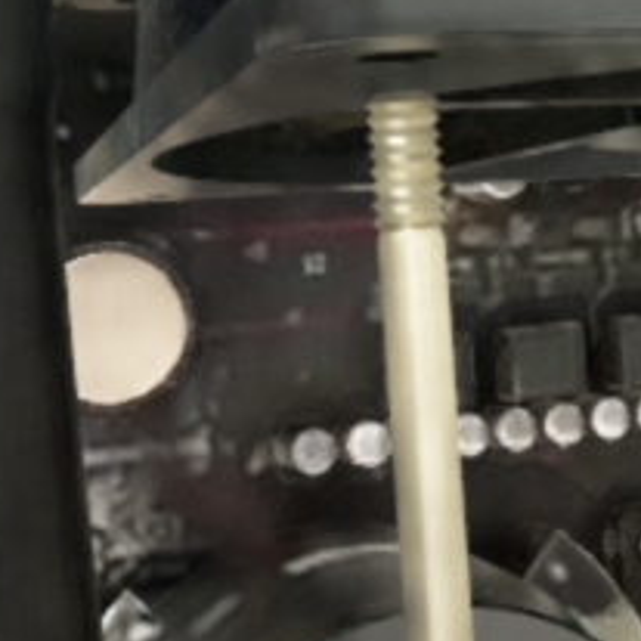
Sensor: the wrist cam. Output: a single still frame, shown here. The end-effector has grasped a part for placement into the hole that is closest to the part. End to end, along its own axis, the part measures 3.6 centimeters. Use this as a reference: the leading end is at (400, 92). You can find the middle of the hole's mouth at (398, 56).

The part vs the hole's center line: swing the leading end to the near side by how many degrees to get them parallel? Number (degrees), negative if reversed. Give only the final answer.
-3
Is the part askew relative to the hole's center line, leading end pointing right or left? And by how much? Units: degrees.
0°
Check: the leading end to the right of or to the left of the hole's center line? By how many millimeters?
0.1 mm left
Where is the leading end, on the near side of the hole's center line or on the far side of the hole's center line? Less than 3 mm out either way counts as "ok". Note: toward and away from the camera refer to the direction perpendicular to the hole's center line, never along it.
ok
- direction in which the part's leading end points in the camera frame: [-0.07, -1.00, -0.04]
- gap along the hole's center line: 1.9 mm
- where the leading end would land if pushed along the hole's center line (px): (397, 52)
